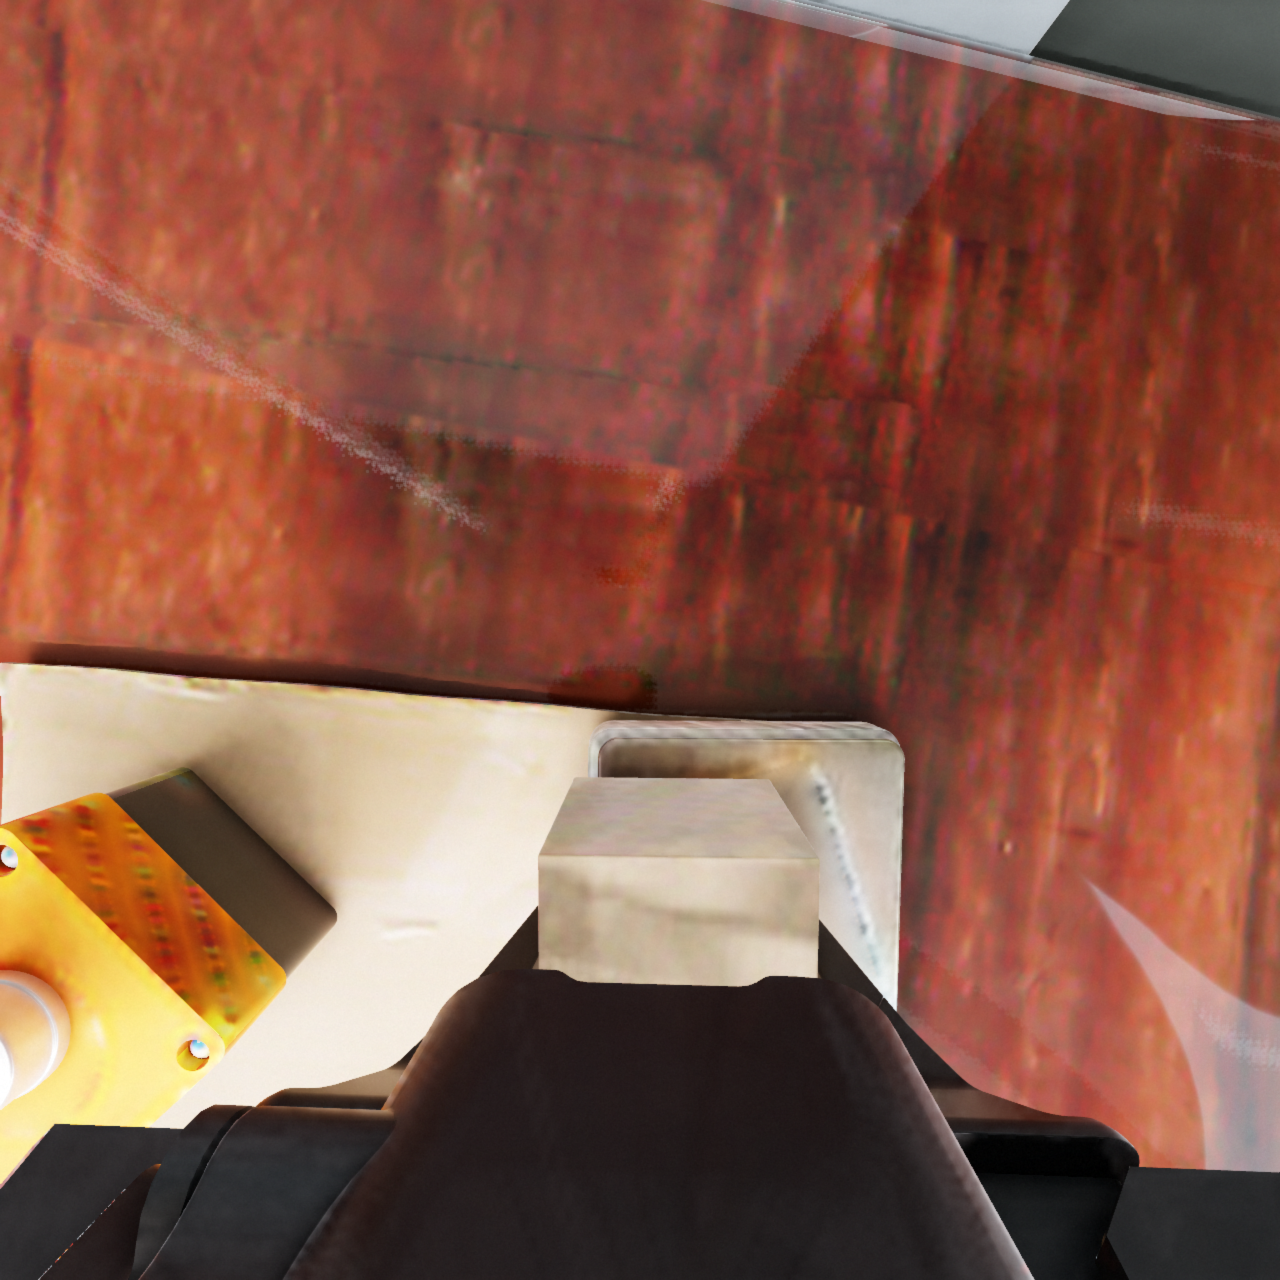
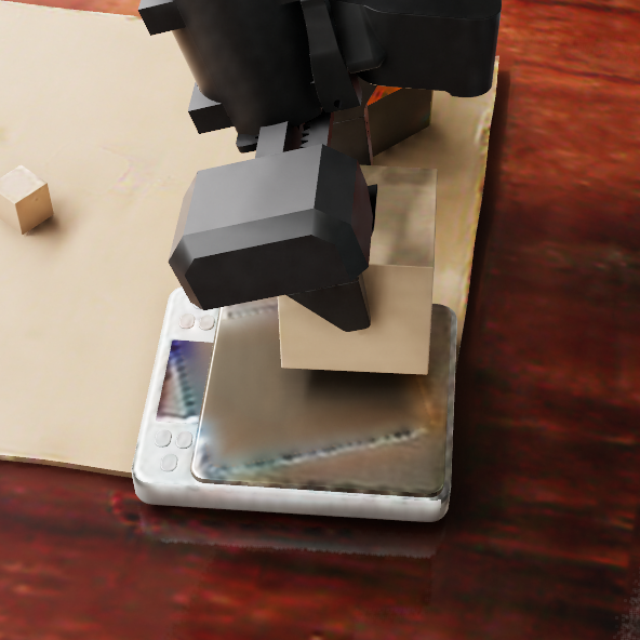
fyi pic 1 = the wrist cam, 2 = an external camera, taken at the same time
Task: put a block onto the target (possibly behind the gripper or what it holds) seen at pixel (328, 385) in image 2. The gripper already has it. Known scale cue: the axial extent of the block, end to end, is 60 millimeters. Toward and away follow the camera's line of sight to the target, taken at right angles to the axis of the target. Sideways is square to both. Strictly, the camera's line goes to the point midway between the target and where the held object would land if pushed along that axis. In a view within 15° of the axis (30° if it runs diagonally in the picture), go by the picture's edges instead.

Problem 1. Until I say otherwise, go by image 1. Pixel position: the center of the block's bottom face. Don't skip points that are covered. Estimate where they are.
(670, 873)
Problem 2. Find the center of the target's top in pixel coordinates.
(751, 892)
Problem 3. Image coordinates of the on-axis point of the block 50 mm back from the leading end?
(675, 967)
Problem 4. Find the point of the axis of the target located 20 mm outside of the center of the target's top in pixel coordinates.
(766, 921)
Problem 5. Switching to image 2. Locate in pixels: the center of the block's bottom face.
(359, 320)
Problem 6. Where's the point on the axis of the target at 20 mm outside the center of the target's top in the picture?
(328, 354)
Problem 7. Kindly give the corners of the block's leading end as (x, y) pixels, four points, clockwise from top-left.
(295, 269), (431, 276), (427, 375), (281, 368)
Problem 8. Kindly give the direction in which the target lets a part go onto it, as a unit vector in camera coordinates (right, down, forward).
[-0.09, 0.63, 0.77]
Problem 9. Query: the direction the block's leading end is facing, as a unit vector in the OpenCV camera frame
[-0.07, 0.69, 0.72]
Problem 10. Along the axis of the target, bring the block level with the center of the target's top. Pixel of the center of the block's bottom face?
(358, 336)
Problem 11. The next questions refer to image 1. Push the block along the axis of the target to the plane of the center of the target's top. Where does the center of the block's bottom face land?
(667, 860)
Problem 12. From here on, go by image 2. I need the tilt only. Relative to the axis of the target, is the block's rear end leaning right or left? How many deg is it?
Left, 1°
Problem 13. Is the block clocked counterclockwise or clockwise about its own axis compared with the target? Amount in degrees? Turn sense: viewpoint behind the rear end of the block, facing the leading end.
Counterclockwise, 1°
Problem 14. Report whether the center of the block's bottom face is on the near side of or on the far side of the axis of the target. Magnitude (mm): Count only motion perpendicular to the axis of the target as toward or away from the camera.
Far side, 26.6 mm
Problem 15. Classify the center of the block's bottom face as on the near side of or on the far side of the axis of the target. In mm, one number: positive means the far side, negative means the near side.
+26.6
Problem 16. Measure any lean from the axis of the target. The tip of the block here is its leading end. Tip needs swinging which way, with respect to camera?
Away from the camera.
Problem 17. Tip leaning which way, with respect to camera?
Toward the camera.
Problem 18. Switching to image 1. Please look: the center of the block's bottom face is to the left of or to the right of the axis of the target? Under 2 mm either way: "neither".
Left
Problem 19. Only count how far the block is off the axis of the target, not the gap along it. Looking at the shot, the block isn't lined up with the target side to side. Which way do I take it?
Right
